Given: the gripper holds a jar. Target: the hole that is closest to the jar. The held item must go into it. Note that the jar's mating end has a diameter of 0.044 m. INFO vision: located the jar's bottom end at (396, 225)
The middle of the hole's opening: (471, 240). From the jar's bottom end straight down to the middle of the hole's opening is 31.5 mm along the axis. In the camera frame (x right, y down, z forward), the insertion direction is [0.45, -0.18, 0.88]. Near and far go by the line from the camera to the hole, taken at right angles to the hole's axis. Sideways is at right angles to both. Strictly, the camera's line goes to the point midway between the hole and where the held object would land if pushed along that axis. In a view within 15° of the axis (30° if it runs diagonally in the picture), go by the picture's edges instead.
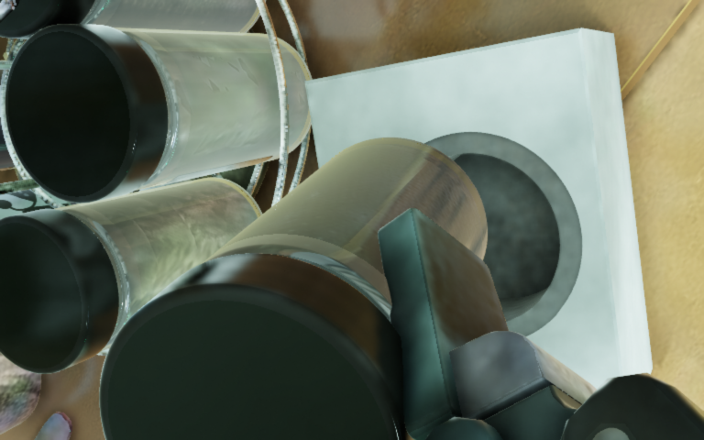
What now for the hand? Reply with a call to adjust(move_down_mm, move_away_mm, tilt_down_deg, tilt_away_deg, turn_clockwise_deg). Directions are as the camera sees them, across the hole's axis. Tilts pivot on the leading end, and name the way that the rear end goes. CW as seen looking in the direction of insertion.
adjust(12.4, -2.4, -12, 5, 0)
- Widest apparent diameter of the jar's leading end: 183 px
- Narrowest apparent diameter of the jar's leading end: 167 px
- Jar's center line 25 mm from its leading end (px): (368, 263)
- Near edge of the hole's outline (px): (548, 200)
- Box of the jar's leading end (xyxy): [309, 135, 488, 309]
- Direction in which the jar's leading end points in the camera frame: [0.28, -0.31, 0.91]
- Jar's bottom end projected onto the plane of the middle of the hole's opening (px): (442, 204)
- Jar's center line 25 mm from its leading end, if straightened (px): (348, 247)
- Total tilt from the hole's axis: 12.7°
